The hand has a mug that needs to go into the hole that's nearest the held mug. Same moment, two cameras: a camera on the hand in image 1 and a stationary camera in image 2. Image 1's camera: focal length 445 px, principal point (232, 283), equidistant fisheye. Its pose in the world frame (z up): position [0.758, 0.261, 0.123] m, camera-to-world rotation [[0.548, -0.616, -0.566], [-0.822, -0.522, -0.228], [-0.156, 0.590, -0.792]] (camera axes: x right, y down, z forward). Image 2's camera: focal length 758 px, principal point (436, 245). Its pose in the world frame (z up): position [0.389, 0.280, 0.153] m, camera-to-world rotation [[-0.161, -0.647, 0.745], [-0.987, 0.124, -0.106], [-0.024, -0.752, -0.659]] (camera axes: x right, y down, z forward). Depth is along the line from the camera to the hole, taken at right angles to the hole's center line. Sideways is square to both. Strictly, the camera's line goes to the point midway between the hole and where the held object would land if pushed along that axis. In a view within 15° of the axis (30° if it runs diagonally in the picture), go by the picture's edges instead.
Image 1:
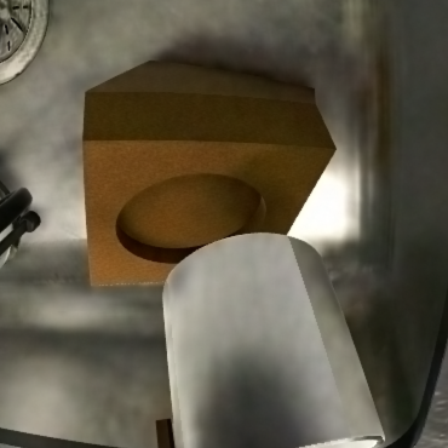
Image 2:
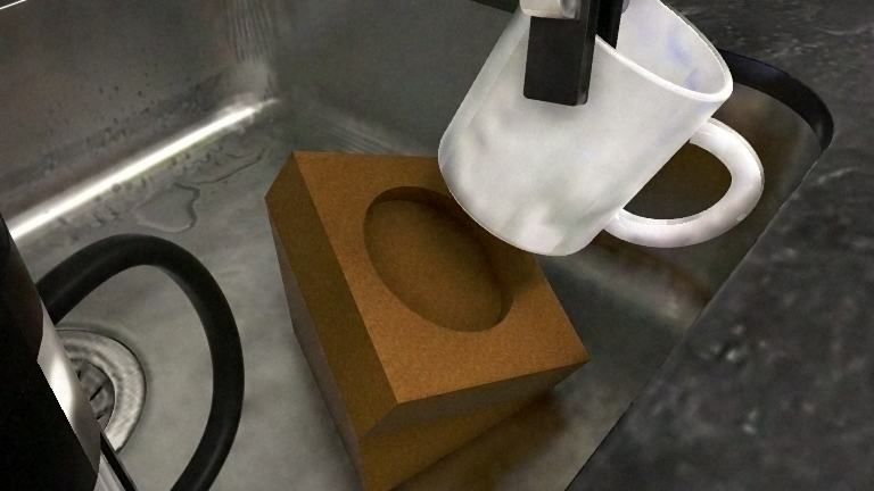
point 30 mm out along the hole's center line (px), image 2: (479, 214)
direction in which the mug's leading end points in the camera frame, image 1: [-0.17, -0.83, 0.52]
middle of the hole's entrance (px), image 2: (442, 255)
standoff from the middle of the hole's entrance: 37.7 mm

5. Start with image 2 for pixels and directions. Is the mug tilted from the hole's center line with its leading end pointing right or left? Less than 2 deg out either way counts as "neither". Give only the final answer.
right

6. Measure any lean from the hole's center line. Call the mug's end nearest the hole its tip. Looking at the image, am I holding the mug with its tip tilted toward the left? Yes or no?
No
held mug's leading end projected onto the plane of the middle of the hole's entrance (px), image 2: (466, 241)
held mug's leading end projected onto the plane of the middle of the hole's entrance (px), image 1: (229, 216)
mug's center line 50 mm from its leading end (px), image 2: (579, 103)

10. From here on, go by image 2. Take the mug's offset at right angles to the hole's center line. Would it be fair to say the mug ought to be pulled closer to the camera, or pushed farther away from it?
pulled

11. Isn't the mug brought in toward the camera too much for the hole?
No

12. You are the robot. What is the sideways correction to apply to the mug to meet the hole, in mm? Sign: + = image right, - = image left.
-4.0 mm

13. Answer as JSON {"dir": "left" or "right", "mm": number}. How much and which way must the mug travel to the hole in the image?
{"dir": "left", "mm": 4.0}
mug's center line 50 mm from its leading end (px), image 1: (265, 379)
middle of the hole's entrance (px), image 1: (191, 224)
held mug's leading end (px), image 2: (513, 191)

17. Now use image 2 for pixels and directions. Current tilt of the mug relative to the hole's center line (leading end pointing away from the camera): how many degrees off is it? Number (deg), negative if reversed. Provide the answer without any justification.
-1

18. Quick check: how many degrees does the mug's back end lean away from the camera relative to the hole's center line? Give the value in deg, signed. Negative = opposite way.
1
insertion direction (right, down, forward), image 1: [-0.18, -0.88, 0.44]
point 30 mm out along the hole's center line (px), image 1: (200, 275)
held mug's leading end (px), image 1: (243, 280)

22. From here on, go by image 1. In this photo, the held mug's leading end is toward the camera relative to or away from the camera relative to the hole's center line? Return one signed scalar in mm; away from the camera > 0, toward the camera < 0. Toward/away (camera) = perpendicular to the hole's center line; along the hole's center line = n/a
-0.5
